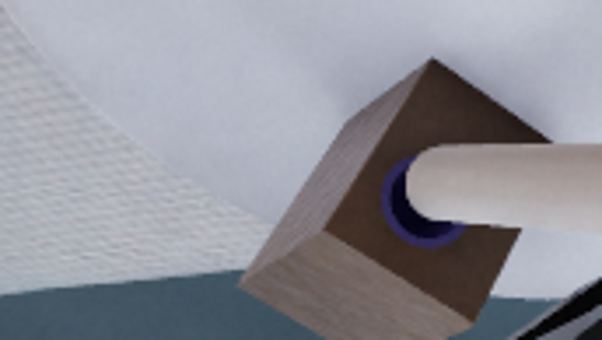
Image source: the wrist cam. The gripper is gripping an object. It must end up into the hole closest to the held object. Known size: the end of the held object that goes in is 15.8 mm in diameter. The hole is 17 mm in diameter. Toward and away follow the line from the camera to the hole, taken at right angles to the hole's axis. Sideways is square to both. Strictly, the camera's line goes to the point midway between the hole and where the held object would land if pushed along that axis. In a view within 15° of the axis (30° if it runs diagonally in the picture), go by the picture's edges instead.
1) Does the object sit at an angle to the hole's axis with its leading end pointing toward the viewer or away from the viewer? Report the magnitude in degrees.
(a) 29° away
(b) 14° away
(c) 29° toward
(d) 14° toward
b
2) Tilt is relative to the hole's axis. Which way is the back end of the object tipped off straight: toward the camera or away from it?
The back end is tipped toward the camera.
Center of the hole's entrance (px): (427, 200)
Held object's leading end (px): (439, 182)
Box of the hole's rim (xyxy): [390, 163, 463, 238]
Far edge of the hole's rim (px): (457, 182)
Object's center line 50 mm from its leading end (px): (539, 186)
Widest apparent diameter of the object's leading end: 73 px
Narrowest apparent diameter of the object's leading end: 67 px
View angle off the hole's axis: 31°
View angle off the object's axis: 21°
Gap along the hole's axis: 7.1 mm
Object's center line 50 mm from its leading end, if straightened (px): (562, 107)
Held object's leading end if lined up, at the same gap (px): (443, 191)
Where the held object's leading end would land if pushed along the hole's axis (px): (423, 192)
